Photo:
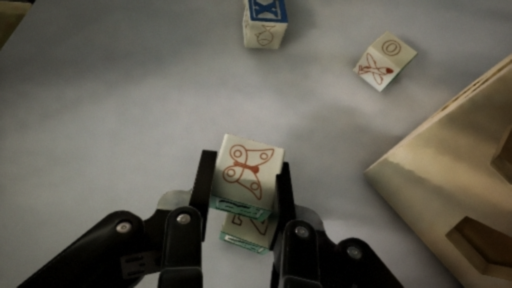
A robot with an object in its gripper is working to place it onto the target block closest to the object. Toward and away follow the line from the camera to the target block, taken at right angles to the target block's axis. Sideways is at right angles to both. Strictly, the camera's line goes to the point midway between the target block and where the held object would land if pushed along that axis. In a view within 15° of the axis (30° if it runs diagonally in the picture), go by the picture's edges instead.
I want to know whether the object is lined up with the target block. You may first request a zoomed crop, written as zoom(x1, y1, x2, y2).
zoom(140, 110, 310, 280)
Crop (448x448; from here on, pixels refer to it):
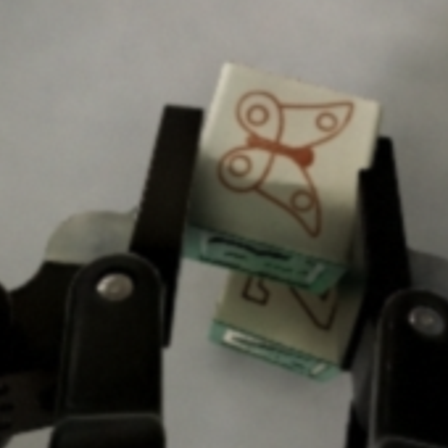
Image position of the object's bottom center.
(269, 204)
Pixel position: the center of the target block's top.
(304, 272)
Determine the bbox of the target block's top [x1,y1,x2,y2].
[209, 181, 391, 372]
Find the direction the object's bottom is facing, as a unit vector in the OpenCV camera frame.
[-0.15, 0.39, 0.91]
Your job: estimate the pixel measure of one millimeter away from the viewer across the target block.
4.8
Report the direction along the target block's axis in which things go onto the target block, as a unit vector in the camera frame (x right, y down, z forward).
[-0.15, 0.43, 0.89]
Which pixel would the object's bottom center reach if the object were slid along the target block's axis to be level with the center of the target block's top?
(266, 212)
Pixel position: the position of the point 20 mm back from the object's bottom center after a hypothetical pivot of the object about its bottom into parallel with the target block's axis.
(281, 172)
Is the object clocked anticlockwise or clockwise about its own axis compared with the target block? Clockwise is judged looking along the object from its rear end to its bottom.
Anticlockwise
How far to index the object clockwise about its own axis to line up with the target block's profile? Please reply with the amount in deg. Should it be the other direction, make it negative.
5.4
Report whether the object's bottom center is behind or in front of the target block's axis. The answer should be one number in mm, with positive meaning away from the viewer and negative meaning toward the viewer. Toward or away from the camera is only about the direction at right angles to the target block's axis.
7.8
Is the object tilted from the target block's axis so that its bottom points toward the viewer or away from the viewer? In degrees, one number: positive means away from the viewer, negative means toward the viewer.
1.9
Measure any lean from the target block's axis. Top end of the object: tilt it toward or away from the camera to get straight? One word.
away
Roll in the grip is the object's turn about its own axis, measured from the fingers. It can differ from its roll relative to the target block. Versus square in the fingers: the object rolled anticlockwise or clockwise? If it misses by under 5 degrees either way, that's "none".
Clockwise
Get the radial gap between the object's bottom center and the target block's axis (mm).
15.0 mm
